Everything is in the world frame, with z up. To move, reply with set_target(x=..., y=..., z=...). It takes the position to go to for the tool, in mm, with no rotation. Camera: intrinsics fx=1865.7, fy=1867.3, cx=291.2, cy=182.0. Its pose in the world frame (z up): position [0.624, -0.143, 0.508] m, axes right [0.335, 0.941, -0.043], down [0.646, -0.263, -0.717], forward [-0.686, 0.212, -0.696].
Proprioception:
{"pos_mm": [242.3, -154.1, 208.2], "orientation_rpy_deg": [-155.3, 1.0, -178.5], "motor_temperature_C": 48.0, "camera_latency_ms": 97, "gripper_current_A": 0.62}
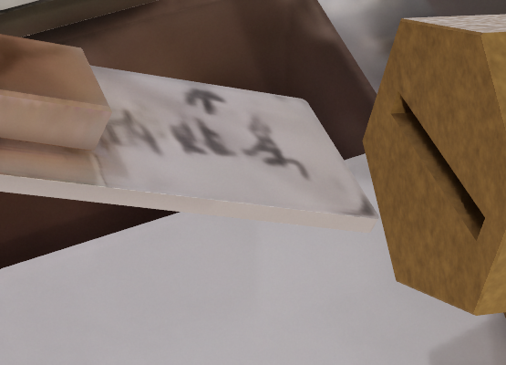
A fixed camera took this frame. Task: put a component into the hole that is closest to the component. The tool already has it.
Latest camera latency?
97 ms
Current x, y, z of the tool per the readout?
[242.3, -154.1, 208.2]
